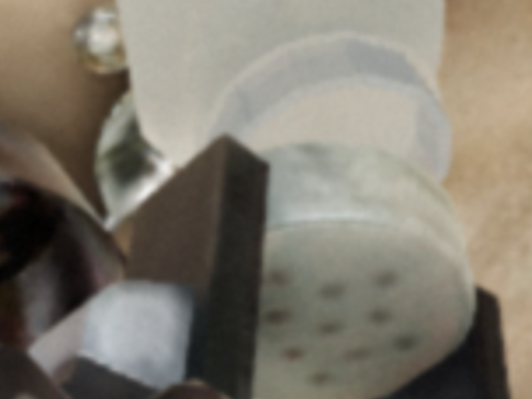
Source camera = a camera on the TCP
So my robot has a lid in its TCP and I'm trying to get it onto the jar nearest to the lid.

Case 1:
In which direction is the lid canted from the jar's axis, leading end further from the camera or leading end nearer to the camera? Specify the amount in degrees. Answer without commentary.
4 deg further

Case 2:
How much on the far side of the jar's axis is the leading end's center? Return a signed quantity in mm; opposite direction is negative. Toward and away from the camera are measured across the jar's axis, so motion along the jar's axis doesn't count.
6.2

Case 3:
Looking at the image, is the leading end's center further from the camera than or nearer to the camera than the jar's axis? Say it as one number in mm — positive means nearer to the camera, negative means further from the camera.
-6.2
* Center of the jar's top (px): (338, 173)
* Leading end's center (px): (318, 243)
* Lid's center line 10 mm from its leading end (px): (322, 294)
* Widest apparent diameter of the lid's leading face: 283 px
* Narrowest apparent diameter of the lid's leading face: 193 px
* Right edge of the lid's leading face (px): (457, 208)
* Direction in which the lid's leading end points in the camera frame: [-0.10, -0.55, 0.83]
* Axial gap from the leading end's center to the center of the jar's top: 5.4 mm
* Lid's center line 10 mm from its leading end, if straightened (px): (338, 293)
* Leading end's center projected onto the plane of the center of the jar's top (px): (308, 217)
